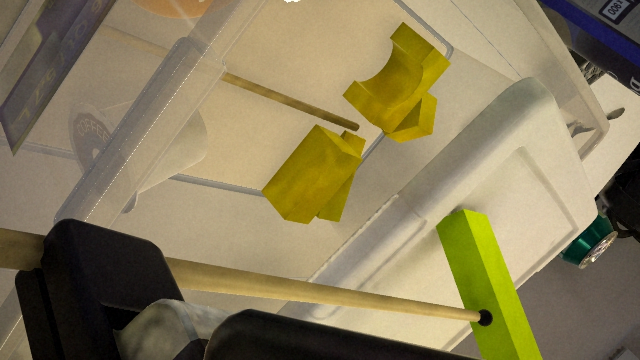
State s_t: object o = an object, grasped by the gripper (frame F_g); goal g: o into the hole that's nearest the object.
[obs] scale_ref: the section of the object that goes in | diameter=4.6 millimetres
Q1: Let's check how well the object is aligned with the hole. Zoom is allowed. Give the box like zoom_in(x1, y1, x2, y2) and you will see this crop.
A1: zoom_in(430, 260, 530, 360)
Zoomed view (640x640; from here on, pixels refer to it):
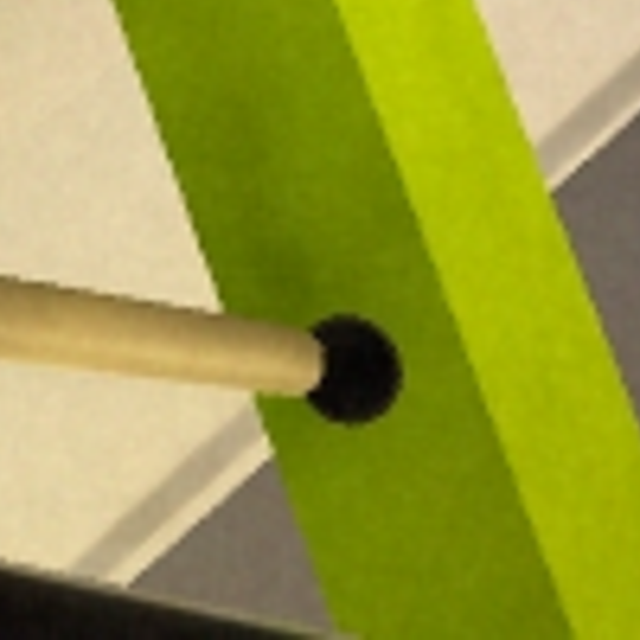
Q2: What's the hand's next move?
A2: Swing the object's rear end 6 degrees toward the bottom of the picture, pivoting on its leading end. Shift the object 1.0 mm toward the bottom of the picture and 2.1 mm to the near side. Then slide it straight in.
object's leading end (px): [300, 361]
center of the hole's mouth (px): [348, 369]
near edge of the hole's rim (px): [394, 362]
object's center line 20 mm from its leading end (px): [184, 344]
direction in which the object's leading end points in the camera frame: [0.56, 0.23, 0.80]
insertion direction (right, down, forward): [0.54, 0.13, 0.83]
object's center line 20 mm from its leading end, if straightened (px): [192, 377]
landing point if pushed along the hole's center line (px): [314, 359]
